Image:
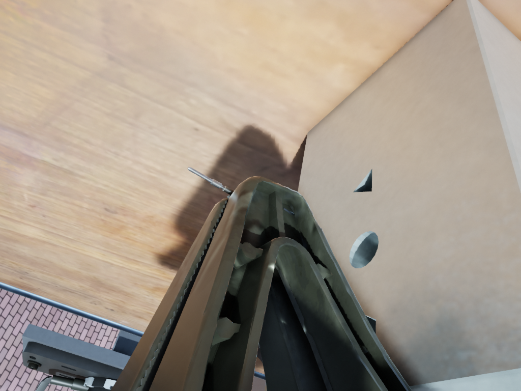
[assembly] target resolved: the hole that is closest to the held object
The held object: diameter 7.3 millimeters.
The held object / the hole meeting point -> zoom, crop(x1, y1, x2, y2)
crop(150, 80, 440, 370)
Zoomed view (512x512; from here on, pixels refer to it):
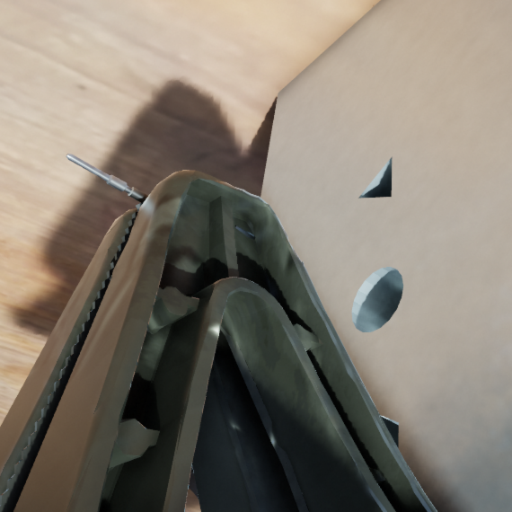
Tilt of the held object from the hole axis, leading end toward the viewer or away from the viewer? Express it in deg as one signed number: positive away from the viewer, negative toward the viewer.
6
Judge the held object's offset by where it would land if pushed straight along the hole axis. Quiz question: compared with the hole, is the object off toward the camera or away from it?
Toward it
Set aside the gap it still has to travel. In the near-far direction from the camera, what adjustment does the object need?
Move it farther from the camera.
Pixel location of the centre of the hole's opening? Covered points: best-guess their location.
(376, 299)
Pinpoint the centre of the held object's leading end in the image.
(241, 253)
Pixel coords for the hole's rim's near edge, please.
(396, 309)
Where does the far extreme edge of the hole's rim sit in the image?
(358, 289)
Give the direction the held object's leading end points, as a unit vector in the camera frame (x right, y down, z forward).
[0.78, 0.46, 0.42]
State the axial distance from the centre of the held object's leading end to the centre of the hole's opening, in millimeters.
22
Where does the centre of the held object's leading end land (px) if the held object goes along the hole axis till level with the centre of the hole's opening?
(381, 332)
